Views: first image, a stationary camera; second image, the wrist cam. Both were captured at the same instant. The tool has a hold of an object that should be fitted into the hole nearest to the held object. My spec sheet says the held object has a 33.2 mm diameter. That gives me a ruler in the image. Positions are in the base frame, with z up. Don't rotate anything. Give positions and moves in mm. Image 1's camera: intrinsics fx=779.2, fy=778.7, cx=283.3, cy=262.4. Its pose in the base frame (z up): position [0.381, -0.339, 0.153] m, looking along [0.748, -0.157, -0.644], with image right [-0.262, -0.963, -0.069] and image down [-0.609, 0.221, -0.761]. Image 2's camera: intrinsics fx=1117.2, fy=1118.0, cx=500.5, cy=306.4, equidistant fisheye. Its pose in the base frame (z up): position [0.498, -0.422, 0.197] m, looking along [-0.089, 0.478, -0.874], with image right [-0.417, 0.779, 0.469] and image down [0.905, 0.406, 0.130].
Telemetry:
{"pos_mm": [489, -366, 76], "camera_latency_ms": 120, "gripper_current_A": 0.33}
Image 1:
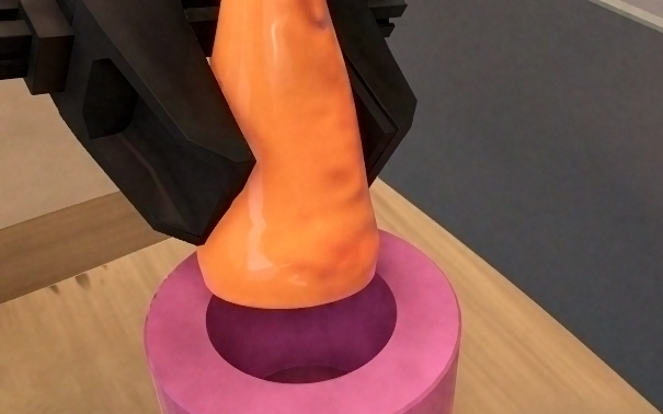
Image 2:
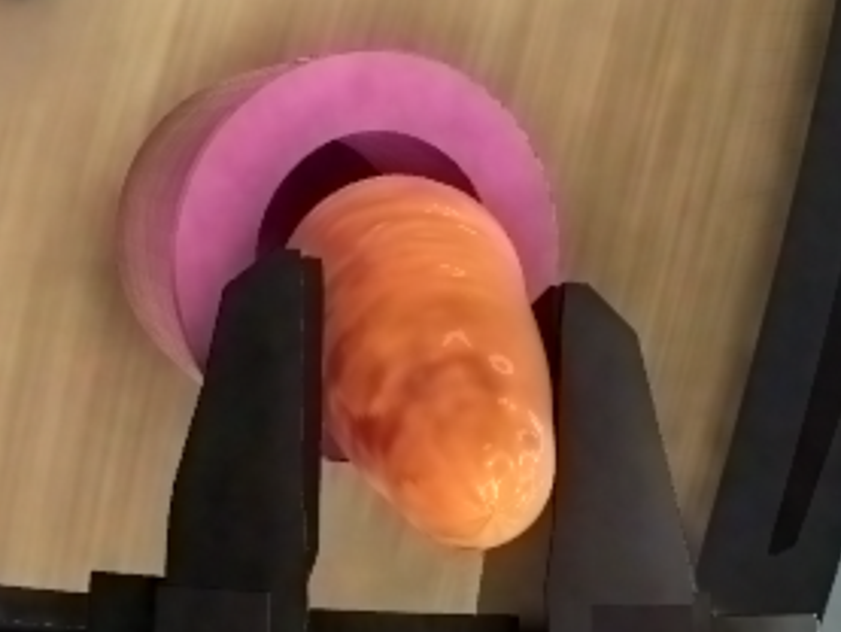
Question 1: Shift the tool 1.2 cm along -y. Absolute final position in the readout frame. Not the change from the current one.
[489, -378, 76]

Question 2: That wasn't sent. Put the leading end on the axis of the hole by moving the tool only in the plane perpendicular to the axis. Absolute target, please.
[486, -367, 76]
